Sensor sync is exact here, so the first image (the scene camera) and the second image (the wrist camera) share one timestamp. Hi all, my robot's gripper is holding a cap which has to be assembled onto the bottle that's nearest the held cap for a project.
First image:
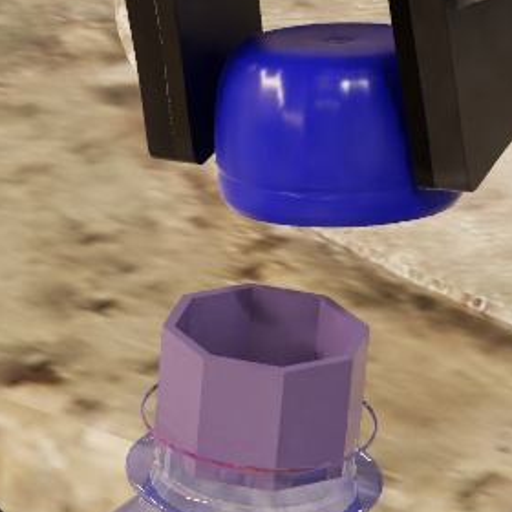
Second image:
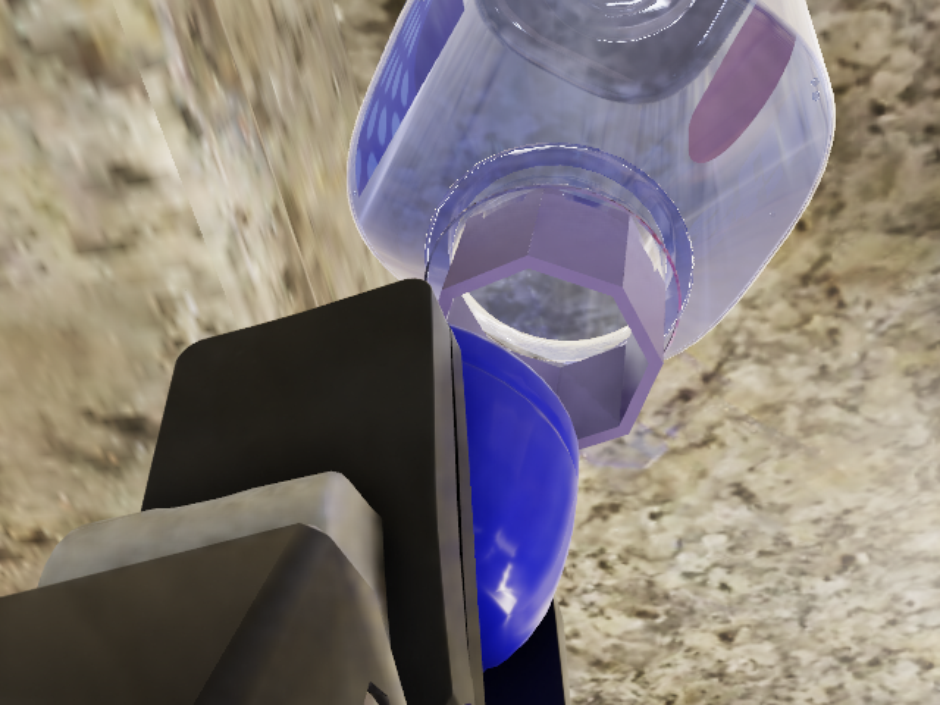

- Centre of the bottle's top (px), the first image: (267, 326)
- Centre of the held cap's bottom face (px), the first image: (343, 199)
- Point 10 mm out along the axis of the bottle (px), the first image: (273, 254)
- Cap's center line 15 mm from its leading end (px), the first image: (340, 83)
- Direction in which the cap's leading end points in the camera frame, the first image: [0.03, 0.97, 0.26]
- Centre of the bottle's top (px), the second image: (537, 363)
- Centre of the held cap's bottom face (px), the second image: (420, 425)
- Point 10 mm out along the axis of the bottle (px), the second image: (526, 419)
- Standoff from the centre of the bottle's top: 15.9 mm
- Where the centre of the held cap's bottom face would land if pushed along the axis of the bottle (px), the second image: (450, 336)
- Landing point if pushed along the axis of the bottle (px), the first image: (332, 313)
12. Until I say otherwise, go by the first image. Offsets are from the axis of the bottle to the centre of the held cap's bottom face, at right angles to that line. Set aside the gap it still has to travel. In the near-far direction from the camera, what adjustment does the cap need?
Move it nearer the camera.
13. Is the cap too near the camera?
No
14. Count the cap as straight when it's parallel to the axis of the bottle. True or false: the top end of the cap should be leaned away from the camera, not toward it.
False
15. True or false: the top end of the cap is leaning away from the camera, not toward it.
True
